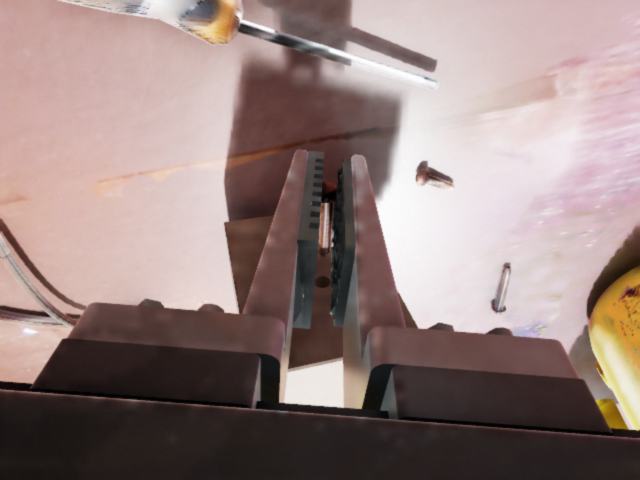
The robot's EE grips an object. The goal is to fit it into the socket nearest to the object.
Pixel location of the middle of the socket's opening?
[322, 281]
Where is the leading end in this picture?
[323, 254]
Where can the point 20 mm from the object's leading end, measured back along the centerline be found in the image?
[325, 199]
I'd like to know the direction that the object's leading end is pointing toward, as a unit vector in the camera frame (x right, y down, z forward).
[-0.02, 0.76, 0.65]
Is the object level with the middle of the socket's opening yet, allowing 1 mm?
No
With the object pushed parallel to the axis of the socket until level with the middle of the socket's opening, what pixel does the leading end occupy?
[322, 286]
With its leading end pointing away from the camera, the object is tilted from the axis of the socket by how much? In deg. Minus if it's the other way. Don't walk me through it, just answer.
1
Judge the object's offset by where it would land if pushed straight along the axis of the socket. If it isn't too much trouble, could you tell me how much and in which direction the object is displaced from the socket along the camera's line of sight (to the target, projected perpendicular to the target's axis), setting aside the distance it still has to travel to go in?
2 mm toward the camera
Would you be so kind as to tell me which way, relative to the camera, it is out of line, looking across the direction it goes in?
Toward the camera
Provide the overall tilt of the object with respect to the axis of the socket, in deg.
1 deg
